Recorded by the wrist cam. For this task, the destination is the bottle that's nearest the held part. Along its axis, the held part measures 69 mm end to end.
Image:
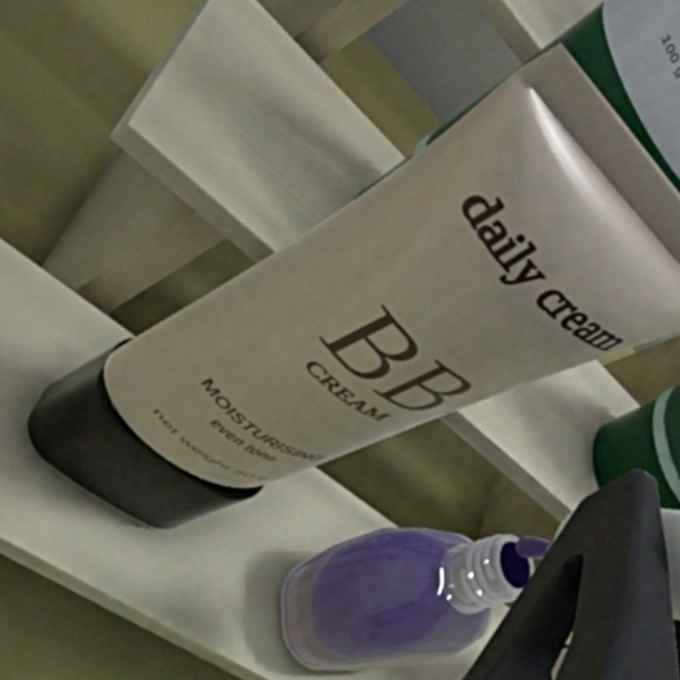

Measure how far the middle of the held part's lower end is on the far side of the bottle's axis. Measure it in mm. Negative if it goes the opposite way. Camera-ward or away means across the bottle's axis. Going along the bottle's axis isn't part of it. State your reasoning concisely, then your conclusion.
Leading end at (522, 546), bottle at (515, 564)
Gap along the axis ≈ 2.7 mm
Pushed straight in, it lands at (511, 549)
Its miss has a component of 0.1 px towards the camera
Scale that way ≈ 3.19 px/mm
Offset = 0.1 / 3.19 = 0.0 mm
=> 0.0
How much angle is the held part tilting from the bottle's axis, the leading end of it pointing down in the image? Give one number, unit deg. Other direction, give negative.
-10
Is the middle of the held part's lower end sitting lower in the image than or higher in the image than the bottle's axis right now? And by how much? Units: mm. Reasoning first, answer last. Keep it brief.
Leading end at (522, 546), bottle at (515, 564)
Gap along the axis ≈ 2.7 mm
Pushed straight in, it lands at (511, 549)
Its miss has a component of 15.5 px up in the image
Scale that way ≈ 5.31 px/mm
Offset = 15.5 / 5.31 = 2.9 mm
=> 2.9 mm higher
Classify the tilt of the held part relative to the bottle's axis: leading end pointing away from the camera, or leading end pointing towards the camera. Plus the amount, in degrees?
29° away
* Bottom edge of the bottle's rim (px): (522, 587)
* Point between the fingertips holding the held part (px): (672, 513)
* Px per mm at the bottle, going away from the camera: 3.2
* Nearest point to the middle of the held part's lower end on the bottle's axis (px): (526, 561)
